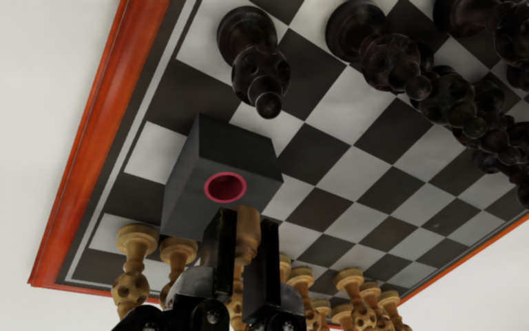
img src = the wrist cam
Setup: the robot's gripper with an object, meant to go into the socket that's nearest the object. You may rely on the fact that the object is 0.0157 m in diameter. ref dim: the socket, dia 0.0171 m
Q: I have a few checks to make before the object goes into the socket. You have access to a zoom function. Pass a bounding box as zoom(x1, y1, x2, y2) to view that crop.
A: zoom(170, 110, 320, 260)
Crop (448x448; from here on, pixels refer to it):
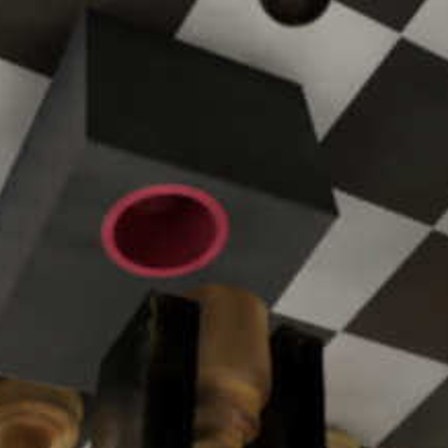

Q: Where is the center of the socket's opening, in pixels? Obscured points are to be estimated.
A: [165, 232]

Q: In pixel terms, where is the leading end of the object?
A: [219, 309]

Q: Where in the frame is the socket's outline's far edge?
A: [170, 269]

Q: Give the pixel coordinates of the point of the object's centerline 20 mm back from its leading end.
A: [214, 430]

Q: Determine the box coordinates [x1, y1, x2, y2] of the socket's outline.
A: [112, 193, 217, 269]

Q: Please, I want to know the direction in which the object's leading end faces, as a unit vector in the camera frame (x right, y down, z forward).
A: [-0.01, -0.73, 0.68]

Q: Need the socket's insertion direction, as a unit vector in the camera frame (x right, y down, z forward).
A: [-0.15, -0.64, 0.76]

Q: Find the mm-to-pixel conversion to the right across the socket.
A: 6.1

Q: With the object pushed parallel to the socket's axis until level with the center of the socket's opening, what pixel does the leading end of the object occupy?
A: [208, 229]

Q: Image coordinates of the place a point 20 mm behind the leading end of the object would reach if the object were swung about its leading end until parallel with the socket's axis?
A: [235, 419]

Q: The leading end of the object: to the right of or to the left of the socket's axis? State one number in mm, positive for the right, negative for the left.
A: 7.1

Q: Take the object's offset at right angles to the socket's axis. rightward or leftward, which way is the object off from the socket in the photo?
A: rightward

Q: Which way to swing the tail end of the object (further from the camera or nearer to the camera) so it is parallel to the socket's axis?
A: nearer

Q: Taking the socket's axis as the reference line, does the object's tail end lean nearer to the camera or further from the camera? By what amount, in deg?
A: further, 7°

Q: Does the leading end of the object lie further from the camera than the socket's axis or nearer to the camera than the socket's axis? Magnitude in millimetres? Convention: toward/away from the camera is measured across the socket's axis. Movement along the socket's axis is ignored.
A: further, 0.6 mm

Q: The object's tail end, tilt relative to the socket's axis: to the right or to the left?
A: left

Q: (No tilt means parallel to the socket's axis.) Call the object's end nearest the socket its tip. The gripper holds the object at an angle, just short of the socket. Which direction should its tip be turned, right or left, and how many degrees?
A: Left, 9 degrees
